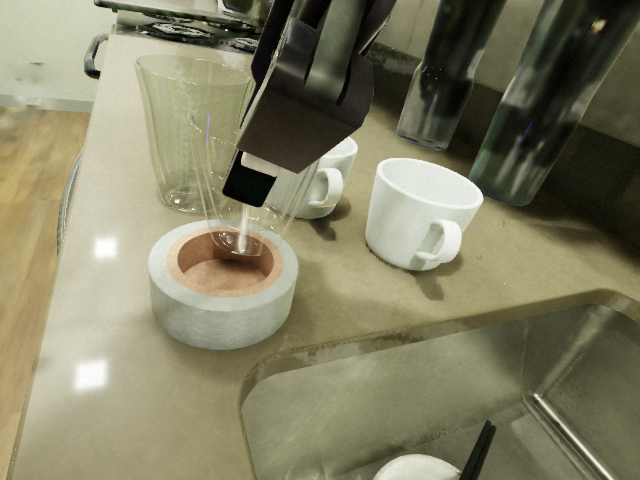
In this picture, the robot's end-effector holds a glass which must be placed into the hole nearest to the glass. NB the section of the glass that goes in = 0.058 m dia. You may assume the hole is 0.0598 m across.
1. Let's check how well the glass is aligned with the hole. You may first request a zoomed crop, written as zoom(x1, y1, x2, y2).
zoom(130, 150, 360, 380)
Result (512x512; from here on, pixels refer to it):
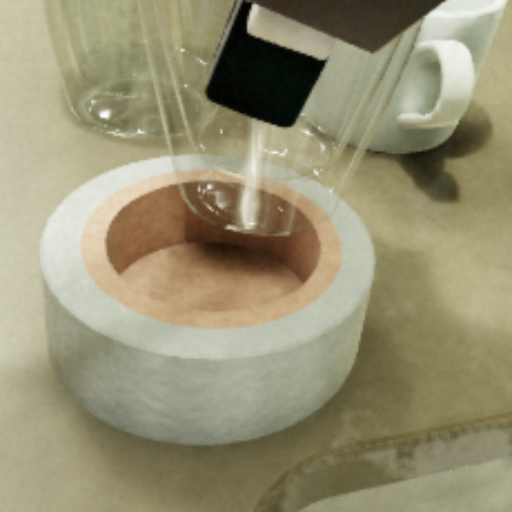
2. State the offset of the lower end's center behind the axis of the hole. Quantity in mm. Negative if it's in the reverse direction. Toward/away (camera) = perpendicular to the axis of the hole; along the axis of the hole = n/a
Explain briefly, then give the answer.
Lower end at x=260, y=191, hole at x=216, y=239
Gap along the axis ≈ 7.8 mm
Pushed straight in, it lands at x=258, y=212
Its miss has a component of 30.4 px away from the viewer
Scale that way ≈ 2.04 px/mm
Offset = 30.4 / 2.04 = 14.9 mm
=> 14.9
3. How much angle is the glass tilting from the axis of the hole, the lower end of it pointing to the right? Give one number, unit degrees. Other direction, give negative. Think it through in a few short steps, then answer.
Lower end at x=260, y=191
20 mm back along its center line: x=266, y=134
If it were straight, that would be at x=266, y=134
The difference has a component of 0.3 px to the left
At about 3.56 px/mm, that's 0.3 / 3.56 = 0.1 mm
Its back end leans asin(0.1 / 20) = 0° that way
=> 0
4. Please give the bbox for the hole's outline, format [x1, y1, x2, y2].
[105, 180, 320, 311]
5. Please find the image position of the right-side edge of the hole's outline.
x=321, y=247
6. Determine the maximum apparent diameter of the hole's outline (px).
215 px
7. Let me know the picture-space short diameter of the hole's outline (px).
130 px
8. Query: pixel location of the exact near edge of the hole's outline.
x=207, y=311
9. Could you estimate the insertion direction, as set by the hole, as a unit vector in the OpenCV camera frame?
[-0.20, 0.81, 0.55]
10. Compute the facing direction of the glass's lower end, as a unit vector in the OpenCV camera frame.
[-0.19, 0.81, 0.55]
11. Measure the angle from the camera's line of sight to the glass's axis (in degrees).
55°
